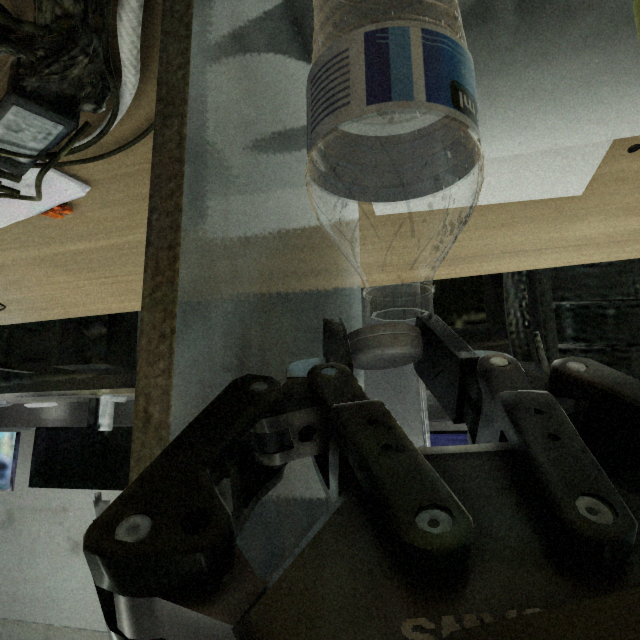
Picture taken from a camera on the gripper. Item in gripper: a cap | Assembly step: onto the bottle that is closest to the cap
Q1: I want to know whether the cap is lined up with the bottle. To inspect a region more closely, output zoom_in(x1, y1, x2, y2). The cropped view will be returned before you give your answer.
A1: zoom_in(290, 230, 470, 410)
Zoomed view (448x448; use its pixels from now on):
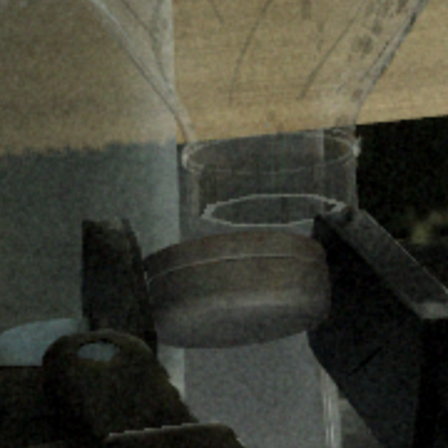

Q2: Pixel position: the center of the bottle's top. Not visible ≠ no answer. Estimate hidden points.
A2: (272, 211)

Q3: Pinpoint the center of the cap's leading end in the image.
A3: (228, 261)

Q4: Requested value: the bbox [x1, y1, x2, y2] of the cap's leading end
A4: [133, 230, 324, 288]

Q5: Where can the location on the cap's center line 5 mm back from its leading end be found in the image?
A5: (232, 296)

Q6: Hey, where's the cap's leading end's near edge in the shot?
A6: (224, 232)

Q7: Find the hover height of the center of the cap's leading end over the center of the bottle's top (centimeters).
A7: 0.8 cm

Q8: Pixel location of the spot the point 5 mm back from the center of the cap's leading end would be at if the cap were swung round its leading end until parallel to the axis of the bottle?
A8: (229, 297)

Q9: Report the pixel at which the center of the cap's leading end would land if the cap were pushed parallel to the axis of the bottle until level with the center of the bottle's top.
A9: (225, 204)

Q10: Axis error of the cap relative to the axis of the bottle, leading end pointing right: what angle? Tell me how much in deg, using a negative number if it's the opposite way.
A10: -5

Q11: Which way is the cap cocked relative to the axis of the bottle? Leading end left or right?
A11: Left

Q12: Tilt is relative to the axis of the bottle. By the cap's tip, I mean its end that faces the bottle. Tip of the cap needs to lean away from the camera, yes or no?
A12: No

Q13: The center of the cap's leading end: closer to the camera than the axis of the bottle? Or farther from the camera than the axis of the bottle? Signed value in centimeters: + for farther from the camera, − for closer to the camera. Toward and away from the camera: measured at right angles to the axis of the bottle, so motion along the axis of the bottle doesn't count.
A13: -0.6

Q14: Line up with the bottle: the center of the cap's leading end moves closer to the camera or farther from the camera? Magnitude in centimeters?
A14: Farther, 0.6 cm
